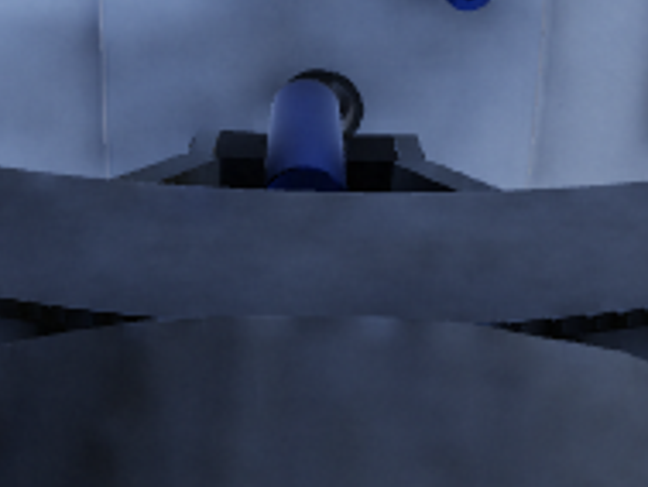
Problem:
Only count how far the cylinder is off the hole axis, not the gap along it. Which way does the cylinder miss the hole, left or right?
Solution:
left
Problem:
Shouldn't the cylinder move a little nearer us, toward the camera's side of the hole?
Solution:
No
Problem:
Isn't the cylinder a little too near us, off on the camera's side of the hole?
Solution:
Yes
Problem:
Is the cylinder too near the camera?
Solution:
Yes
